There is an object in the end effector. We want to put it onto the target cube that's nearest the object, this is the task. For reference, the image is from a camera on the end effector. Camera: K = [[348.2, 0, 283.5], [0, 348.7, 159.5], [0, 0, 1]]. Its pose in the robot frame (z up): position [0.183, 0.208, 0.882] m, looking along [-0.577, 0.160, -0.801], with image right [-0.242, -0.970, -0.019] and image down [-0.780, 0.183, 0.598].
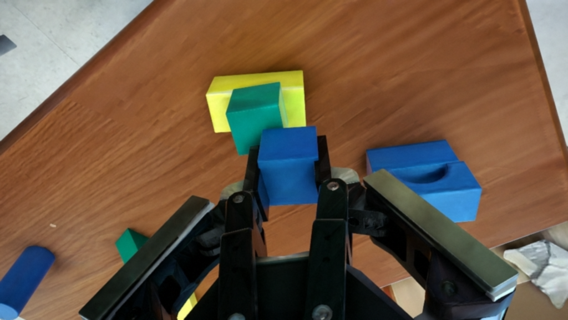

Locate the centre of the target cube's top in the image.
(257, 132)
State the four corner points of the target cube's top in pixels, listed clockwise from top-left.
(224, 113), (278, 104), (288, 149), (238, 156)
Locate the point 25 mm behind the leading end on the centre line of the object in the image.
(290, 178)
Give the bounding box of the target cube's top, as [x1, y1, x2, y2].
[224, 104, 288, 156]
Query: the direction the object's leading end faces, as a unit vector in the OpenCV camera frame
[0.03, -0.60, 0.80]
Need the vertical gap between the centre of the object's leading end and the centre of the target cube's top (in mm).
3.0 mm
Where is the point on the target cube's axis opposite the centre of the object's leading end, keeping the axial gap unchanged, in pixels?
(257, 134)
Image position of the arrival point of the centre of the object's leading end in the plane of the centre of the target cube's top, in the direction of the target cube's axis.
(291, 146)
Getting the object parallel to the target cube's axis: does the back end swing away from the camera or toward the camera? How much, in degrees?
0°
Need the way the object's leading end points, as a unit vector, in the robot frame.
[0.00, -0.01, -1.00]
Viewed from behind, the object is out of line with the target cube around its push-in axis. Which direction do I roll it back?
Counterclockwise
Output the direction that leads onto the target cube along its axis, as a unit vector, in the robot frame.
[0.00, 0.00, -1.00]
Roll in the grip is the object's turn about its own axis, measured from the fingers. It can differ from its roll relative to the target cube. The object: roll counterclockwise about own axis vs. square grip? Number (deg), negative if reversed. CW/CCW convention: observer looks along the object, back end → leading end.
-6
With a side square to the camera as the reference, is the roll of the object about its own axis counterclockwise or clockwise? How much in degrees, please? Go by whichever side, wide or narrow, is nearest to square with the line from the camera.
counterclockwise, 6°
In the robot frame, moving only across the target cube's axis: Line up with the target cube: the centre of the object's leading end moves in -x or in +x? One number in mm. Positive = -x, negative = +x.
-13.9
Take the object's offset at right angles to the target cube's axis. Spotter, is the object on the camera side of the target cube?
No
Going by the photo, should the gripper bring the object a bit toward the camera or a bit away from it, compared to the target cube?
A bit toward the camera, 8.1 mm.
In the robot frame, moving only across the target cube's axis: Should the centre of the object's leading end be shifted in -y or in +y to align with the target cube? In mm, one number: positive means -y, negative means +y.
-15.9
